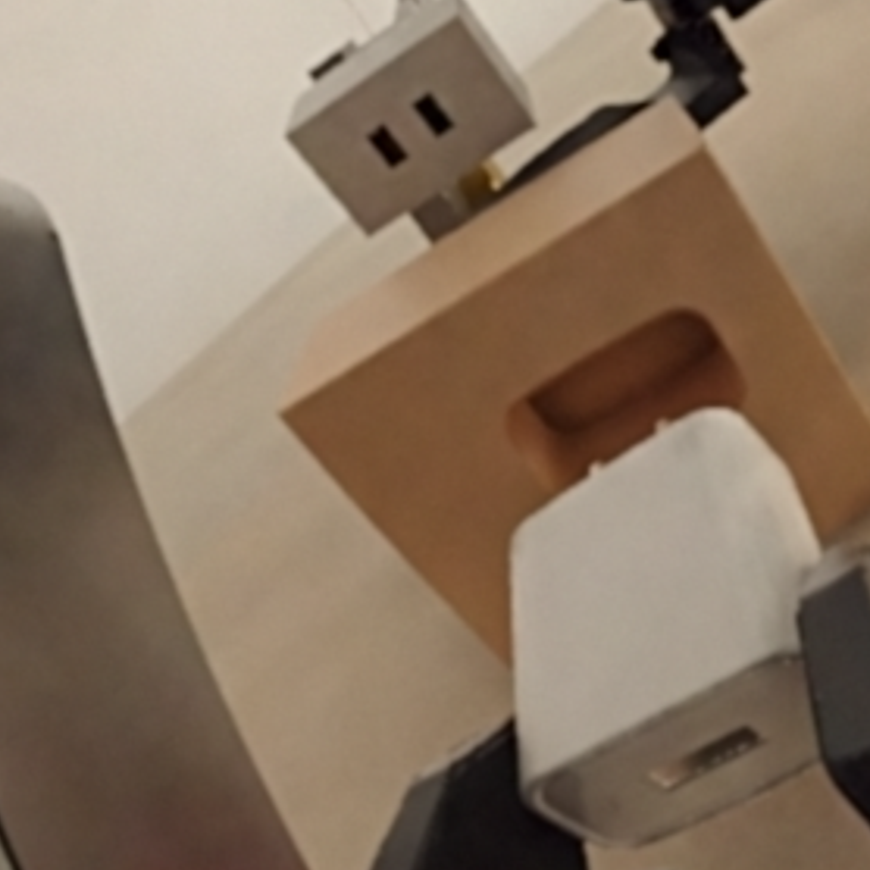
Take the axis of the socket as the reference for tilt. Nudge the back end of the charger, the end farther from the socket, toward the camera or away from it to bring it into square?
Toward the camera
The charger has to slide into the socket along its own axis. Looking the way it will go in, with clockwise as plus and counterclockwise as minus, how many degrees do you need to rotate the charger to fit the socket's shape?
+5.4°
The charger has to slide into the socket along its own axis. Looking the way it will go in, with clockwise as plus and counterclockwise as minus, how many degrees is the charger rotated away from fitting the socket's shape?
-5.4°
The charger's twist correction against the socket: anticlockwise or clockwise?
The twist correction is clockwise.
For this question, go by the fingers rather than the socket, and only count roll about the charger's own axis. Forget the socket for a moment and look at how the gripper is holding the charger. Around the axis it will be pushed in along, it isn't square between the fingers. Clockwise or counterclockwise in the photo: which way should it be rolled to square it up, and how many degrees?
clockwise, 4.0 degrees
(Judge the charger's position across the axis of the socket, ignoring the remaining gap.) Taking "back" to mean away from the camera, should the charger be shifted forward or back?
back
